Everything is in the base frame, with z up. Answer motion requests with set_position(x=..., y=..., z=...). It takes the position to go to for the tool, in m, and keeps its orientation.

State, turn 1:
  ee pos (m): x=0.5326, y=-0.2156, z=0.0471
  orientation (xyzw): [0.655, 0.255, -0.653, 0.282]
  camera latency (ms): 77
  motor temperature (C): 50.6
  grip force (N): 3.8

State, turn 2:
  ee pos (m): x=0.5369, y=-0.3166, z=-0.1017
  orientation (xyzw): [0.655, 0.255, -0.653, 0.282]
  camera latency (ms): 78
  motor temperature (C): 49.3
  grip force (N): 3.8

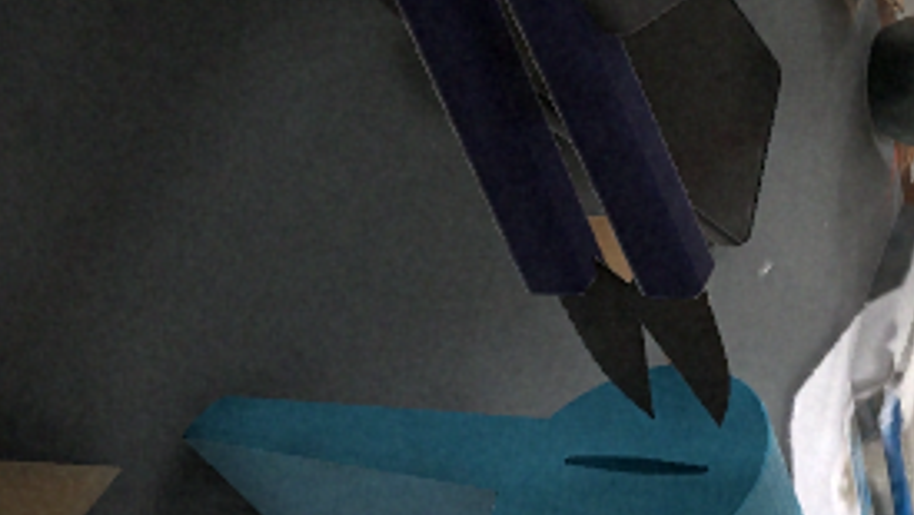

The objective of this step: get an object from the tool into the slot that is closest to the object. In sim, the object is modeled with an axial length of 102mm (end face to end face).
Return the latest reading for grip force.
3.8 N
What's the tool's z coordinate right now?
-0.1017
